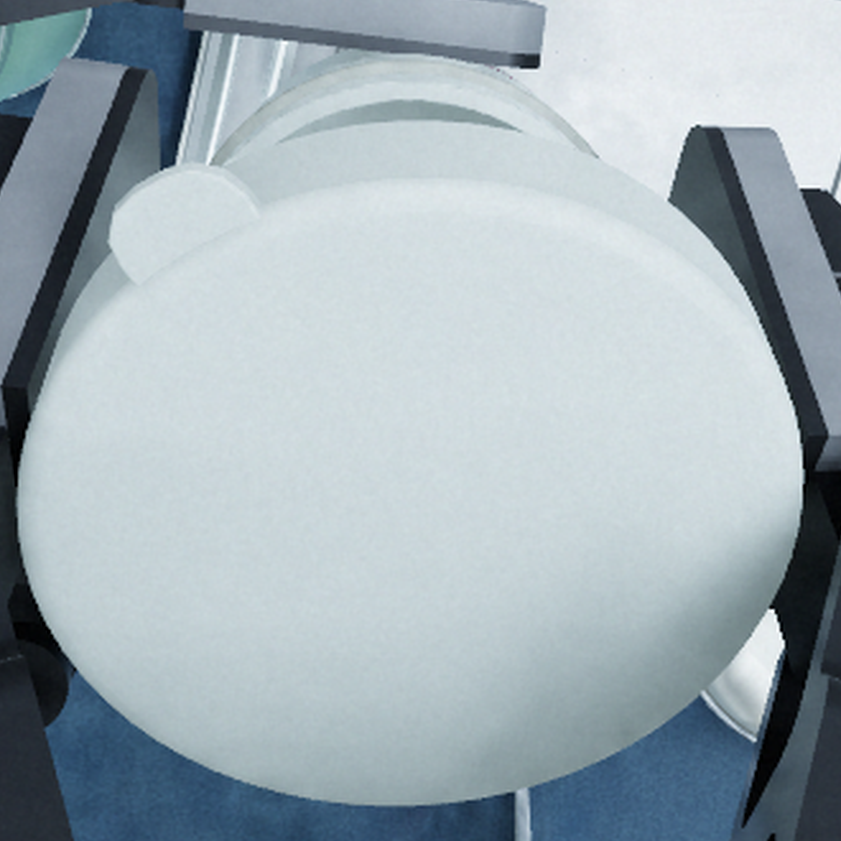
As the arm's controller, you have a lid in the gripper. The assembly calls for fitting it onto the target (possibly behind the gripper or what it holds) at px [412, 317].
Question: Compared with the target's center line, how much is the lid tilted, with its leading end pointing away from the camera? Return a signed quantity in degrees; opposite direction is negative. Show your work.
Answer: If it were straight, the lid would be seen about 20° from end-on
It's seen about 36° from end-on
Its rear end leans 36 - 20 = 16° away from the camera, so its leading end points towards the camera
Answer: -16
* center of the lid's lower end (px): (422, 450)
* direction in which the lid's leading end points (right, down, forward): [-0.15, -0.50, 0.85]
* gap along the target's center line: 36.0 mm
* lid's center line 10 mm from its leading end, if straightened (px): (426, 501)
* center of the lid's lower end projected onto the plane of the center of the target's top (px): (414, 322)
